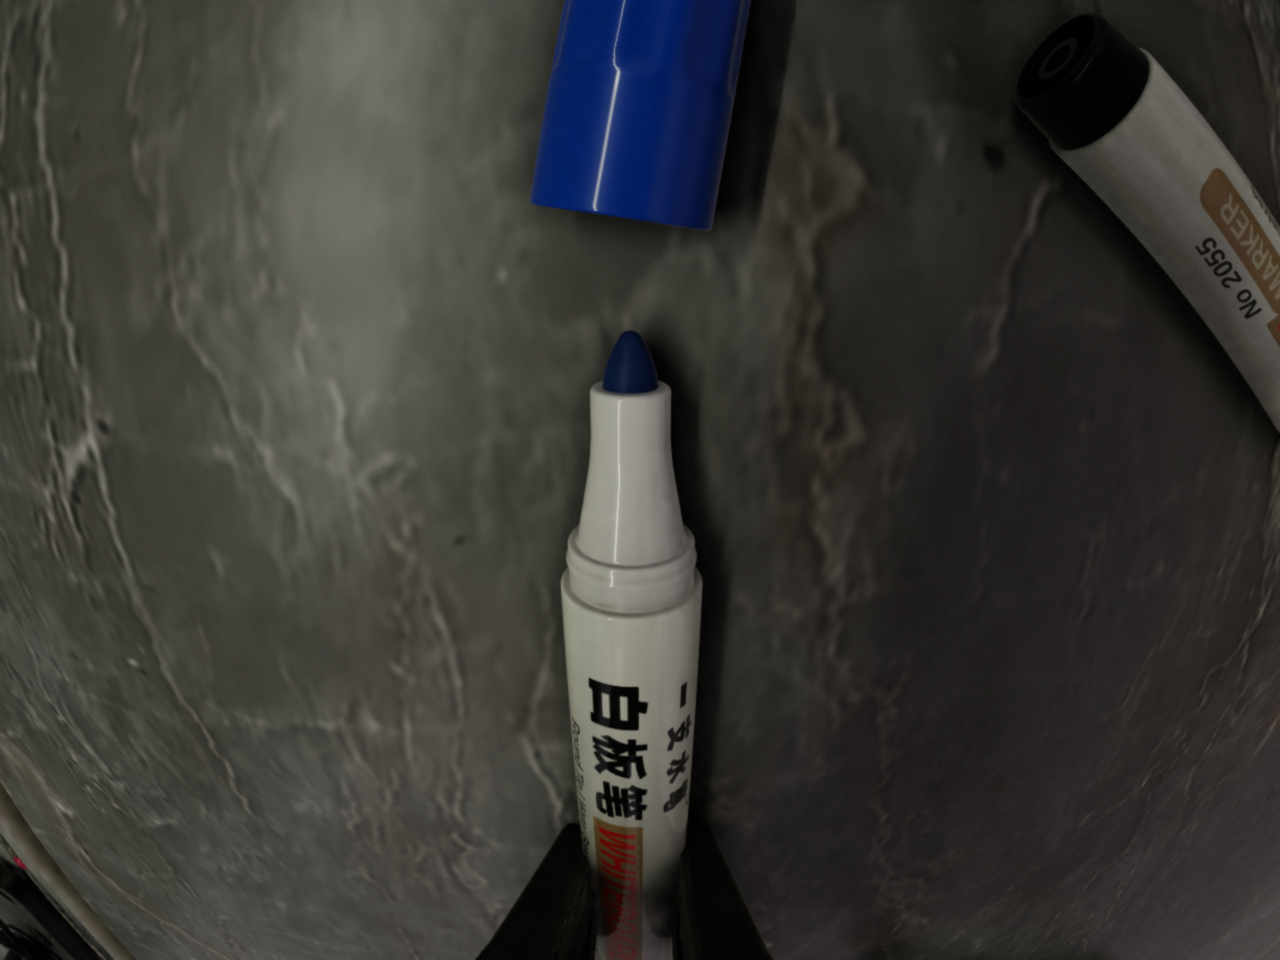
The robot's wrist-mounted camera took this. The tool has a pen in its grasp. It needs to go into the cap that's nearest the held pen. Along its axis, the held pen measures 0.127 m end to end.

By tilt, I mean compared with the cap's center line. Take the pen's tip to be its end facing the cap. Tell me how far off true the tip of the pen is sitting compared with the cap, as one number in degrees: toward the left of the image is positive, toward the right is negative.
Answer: 9°
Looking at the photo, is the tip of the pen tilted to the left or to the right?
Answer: To the left.
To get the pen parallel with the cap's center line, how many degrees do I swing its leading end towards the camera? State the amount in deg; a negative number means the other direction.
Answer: 1
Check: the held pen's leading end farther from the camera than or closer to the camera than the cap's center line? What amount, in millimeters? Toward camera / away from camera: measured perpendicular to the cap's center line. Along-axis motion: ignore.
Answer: Can't tell exactly from this view: somewhere between 1.0 mm closer and 12.0 mm farther. I'd look again from closer, or from another side.
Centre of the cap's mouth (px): [620, 215]
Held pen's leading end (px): [630, 330]
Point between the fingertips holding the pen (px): [635, 853]
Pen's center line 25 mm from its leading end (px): [631, 589]
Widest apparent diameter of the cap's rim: 159 px
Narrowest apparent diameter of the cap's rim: 4 px
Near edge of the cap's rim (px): [618, 217]
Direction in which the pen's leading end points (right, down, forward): [0.00, -0.92, -0.39]
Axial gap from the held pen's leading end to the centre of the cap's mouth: 9.3 mm
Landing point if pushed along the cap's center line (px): [648, 219]
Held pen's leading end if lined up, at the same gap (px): [602, 331]
